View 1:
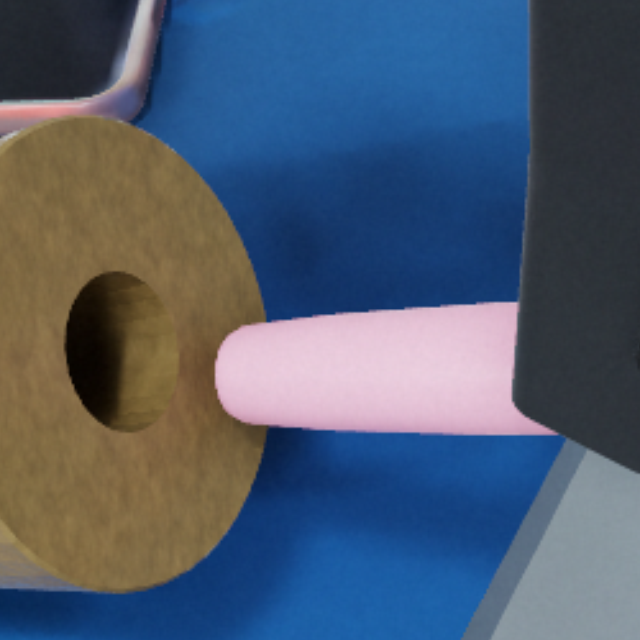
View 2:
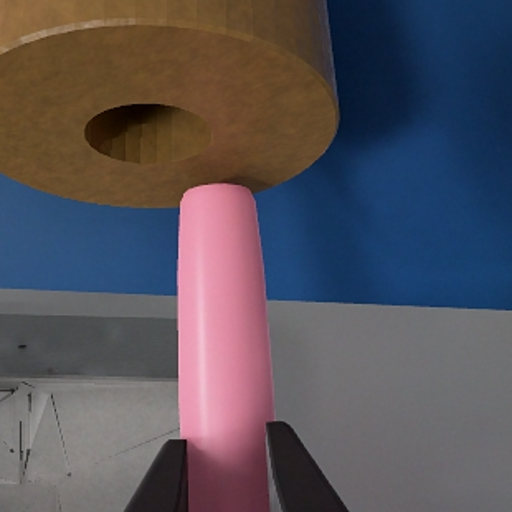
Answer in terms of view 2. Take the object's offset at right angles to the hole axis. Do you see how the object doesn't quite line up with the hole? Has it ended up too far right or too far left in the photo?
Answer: It's ended up too far right.
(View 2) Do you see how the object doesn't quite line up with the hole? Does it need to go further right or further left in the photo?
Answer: It needs to go further left.
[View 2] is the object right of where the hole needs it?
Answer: yes
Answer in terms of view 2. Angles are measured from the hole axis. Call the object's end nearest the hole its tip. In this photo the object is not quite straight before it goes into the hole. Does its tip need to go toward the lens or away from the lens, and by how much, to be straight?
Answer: Away from the lens, 8°
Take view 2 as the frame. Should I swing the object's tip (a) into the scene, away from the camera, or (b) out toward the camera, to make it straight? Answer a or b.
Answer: a
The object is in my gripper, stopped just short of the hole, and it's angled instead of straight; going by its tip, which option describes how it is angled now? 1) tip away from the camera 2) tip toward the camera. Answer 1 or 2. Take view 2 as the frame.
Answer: 2
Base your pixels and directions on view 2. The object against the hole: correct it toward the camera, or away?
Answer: toward the camera
